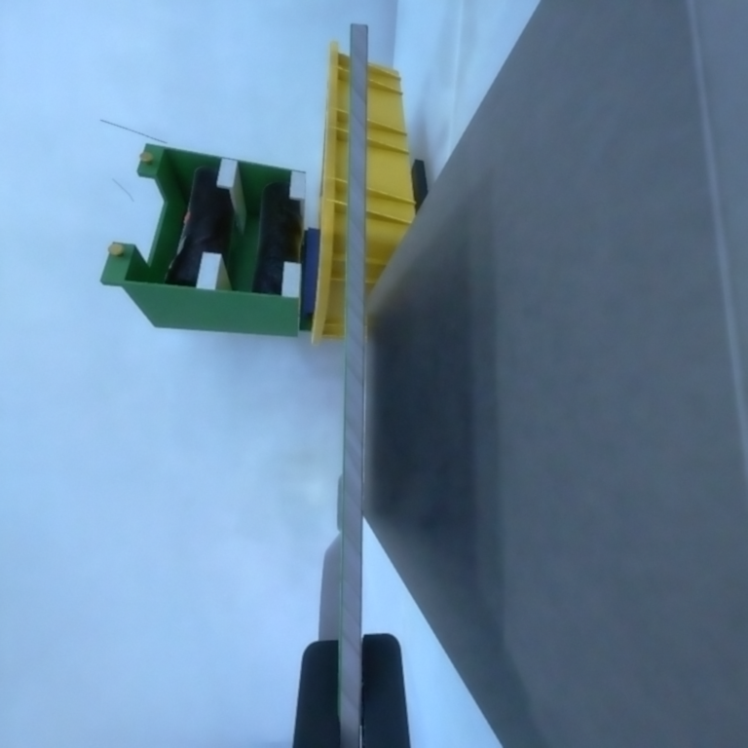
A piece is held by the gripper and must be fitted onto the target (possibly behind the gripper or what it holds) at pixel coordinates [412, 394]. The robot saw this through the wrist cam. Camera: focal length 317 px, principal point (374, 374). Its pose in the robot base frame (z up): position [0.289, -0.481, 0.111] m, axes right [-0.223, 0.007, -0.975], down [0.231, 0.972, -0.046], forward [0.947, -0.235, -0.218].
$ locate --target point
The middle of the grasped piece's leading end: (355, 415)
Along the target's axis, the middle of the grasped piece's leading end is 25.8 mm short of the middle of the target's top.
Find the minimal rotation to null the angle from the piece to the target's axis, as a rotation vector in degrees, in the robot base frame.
[0, -9, 0]
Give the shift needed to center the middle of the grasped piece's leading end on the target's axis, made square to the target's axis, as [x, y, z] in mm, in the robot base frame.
[-19.7, -8.9, 0.0]
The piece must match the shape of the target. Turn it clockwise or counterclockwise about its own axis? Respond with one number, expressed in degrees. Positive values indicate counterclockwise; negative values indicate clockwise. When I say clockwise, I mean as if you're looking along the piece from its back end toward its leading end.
1
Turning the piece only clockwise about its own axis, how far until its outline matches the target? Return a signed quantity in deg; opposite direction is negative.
-1
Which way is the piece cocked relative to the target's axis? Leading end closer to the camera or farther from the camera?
closer
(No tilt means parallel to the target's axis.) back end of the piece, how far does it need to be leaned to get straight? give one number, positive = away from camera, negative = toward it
-9°
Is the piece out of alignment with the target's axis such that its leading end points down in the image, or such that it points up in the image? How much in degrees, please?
up, 1 degree
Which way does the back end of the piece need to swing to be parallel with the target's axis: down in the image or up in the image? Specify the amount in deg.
up, 1 degree
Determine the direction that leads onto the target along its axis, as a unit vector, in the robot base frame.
[0.00, 0.00, -1.00]
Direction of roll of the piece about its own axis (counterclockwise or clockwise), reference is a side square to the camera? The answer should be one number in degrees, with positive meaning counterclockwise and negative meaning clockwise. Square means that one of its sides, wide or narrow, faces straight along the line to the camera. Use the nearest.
-1
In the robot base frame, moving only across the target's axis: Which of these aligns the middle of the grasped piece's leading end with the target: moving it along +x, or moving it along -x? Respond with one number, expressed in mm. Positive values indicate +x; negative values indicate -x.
-19.7
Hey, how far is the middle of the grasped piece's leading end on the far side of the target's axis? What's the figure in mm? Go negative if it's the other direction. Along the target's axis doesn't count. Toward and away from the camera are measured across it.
18.2
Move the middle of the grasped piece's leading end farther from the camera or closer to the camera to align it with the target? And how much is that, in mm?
closer, 18.2 mm
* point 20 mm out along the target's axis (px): (374, 392)
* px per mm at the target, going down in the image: 2.0
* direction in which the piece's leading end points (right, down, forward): [1.00, 0.01, 0.07]
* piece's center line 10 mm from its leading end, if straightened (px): (337, 414)
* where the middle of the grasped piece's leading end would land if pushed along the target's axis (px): (401, 415)
